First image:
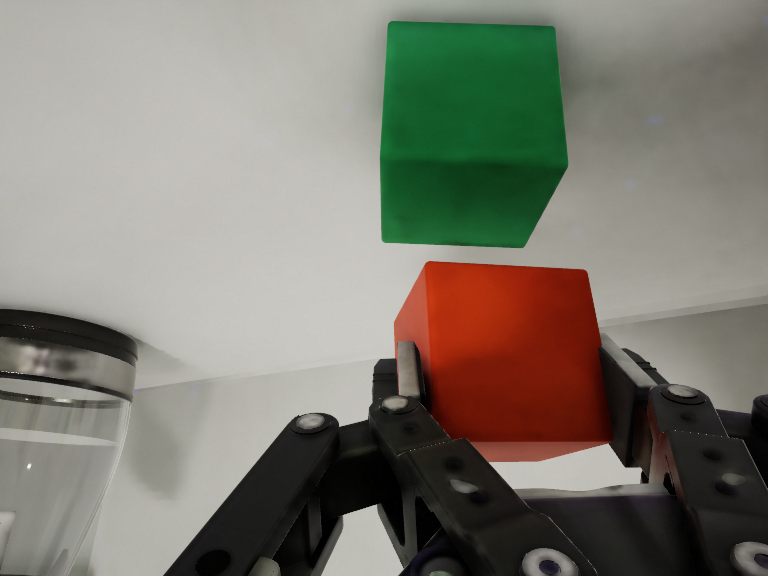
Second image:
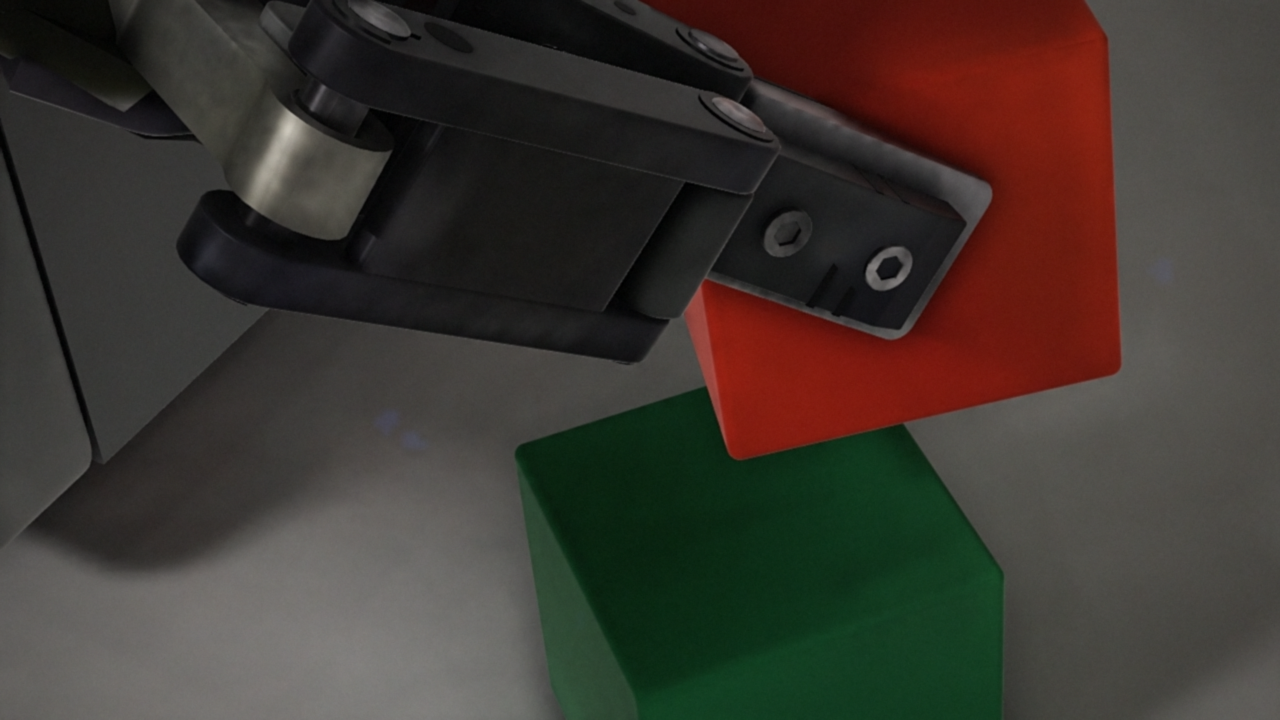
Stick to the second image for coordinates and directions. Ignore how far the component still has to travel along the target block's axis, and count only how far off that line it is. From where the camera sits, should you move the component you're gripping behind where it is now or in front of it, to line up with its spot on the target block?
In front
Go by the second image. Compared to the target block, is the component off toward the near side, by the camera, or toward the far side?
Toward the far side, 17 mm.
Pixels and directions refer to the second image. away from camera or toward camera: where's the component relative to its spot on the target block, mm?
away from camera, 17 mm
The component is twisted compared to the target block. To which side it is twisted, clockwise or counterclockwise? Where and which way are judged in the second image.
Clockwise
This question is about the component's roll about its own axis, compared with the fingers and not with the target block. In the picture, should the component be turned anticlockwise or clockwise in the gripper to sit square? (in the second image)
anticlockwise
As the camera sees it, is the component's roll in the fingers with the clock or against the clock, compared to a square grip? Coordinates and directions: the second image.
with the clock
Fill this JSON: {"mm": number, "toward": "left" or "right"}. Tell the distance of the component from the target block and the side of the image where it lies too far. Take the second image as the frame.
{"mm": 18, "toward": "right"}
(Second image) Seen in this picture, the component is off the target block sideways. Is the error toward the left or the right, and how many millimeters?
Toward the right, 18 mm
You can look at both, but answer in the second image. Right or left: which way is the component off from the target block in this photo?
It's off to the right.
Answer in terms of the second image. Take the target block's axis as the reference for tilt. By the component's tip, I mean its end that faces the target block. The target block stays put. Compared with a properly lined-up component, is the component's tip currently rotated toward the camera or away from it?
The tip is rotated 3° toward the camera.
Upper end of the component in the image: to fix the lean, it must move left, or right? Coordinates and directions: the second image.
right
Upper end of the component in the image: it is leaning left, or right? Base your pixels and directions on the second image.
left
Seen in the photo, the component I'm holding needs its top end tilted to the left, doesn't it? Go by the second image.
No
